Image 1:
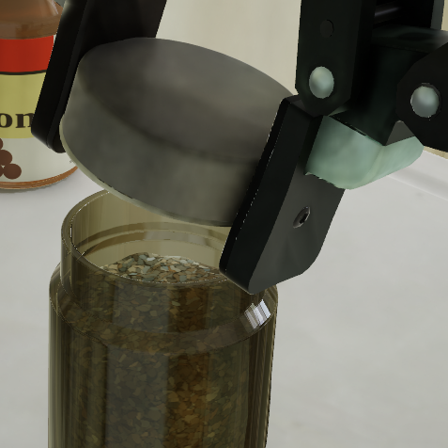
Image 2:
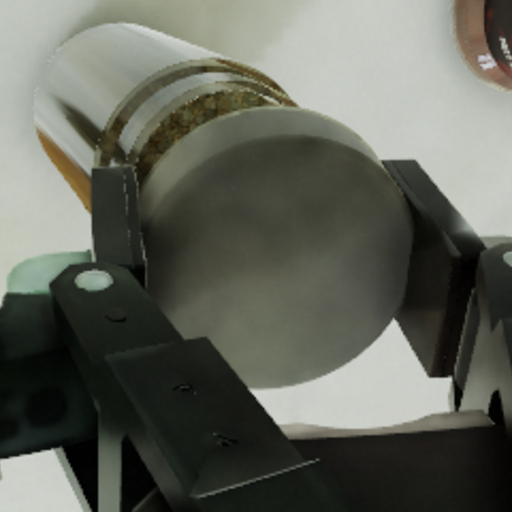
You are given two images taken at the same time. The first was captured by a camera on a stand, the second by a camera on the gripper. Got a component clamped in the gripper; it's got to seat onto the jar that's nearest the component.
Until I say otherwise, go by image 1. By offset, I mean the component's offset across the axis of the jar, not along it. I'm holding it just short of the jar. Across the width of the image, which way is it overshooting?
To the right.

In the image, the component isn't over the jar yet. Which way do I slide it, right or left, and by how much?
Left, 1.6 mm

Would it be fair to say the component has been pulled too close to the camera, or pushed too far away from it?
pushed

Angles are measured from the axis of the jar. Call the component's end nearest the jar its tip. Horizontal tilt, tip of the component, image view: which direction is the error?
Left

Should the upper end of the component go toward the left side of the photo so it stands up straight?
Yes
